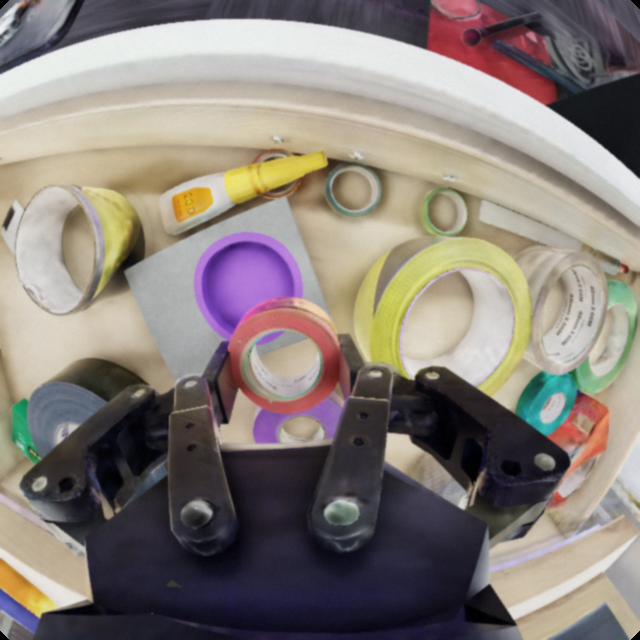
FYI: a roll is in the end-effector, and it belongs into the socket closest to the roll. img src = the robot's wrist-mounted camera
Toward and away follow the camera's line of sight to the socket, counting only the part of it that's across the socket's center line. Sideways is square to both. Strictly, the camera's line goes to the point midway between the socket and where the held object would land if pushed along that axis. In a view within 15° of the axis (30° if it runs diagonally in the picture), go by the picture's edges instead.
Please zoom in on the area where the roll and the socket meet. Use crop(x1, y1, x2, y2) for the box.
crop(130, 130, 420, 420)
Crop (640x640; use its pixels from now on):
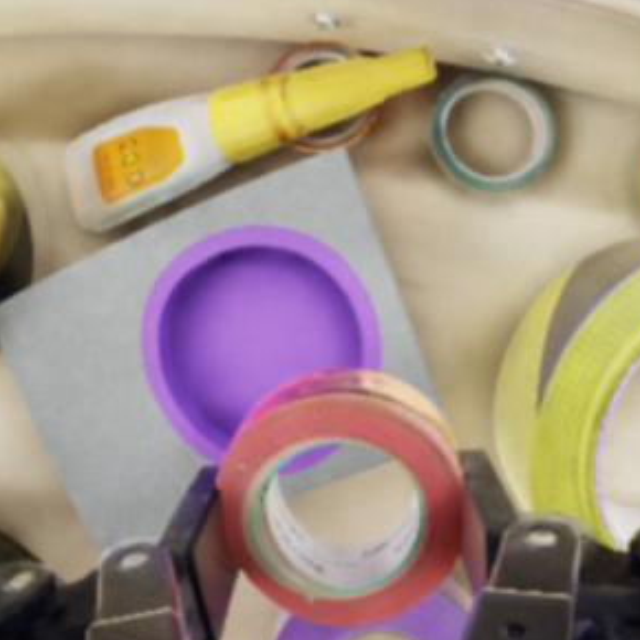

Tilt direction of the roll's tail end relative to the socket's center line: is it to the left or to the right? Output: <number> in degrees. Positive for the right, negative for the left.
2.6

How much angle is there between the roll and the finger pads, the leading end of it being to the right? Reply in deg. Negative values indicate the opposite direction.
0.2

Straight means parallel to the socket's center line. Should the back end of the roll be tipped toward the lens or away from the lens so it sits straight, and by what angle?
Toward the lens, 3.5°

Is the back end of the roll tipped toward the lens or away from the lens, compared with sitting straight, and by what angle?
Away from the lens, 3.5°

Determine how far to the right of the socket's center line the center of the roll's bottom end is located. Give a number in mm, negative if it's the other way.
31.0

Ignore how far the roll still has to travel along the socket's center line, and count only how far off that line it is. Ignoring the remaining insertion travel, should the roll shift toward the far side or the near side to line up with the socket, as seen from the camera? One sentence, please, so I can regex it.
It should shift toward the near side.

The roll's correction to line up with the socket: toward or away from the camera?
Toward

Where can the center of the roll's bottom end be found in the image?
(345, 482)

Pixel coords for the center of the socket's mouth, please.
(257, 355)

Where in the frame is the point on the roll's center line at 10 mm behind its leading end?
(344, 504)

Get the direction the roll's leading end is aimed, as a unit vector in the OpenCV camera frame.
[-0.08, -0.34, 0.94]

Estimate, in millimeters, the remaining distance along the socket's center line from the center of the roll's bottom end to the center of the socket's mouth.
Hard to tell when looking along the axis: roughly 26 to 44 mm. A look from the side would help.

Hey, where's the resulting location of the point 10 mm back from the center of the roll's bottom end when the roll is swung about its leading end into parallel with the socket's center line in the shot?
(343, 500)

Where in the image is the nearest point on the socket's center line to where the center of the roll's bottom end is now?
(230, 384)

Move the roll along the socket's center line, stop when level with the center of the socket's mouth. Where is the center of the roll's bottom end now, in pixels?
(351, 436)
